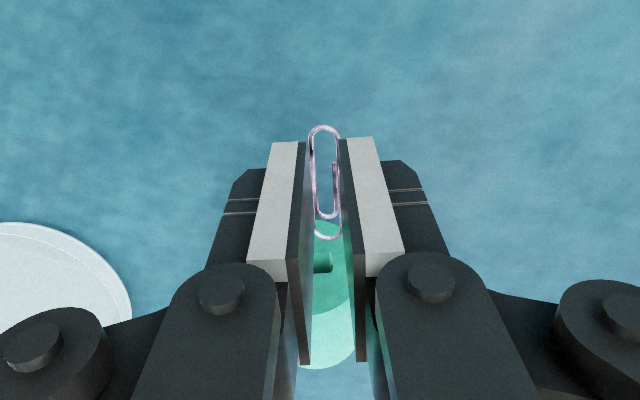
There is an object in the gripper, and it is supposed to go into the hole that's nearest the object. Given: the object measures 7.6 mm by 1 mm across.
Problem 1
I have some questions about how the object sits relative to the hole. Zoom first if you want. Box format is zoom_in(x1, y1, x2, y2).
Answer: zoom_in(190, 110, 420, 340)
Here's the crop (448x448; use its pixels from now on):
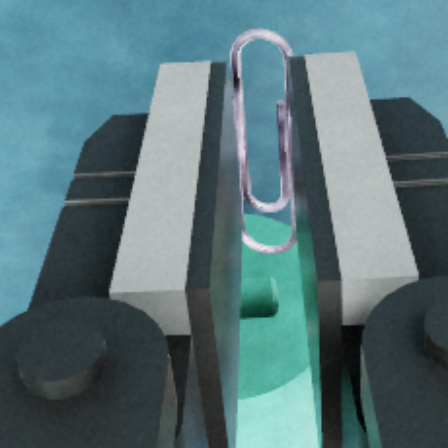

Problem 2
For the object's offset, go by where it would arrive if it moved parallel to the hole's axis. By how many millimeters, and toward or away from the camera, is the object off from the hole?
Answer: 1.7 mm away from the camera.

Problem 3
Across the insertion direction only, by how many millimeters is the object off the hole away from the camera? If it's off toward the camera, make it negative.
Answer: +1.7 mm

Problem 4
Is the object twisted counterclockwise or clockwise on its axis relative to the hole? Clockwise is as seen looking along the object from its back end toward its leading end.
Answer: Clockwise

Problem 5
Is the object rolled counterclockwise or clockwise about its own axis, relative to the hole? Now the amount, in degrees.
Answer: Clockwise, 13°

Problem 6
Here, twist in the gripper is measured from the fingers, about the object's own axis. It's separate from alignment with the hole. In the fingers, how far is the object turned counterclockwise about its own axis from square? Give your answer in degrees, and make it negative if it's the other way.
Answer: -12

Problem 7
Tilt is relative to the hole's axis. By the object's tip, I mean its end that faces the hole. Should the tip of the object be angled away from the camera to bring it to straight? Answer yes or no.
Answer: yes

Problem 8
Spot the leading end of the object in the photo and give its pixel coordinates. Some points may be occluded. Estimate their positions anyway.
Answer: x=269, y=253

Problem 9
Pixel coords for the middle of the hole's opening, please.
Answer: x=228, y=299

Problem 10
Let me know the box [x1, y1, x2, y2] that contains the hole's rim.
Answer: [178, 276, 280, 322]

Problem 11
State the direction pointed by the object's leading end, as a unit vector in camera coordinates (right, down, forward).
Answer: [0.06, 0.83, 0.56]

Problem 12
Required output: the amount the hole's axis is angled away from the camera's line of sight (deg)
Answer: 33°

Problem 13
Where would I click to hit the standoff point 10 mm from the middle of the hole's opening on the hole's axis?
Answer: x=221, y=252

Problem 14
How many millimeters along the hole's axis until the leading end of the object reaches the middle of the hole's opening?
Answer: 6.3 mm

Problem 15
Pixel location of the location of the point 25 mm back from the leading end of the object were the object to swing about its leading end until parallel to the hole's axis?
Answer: x=258, y=103

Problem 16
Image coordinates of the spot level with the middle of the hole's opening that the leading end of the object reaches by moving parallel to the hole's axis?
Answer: x=272, y=282
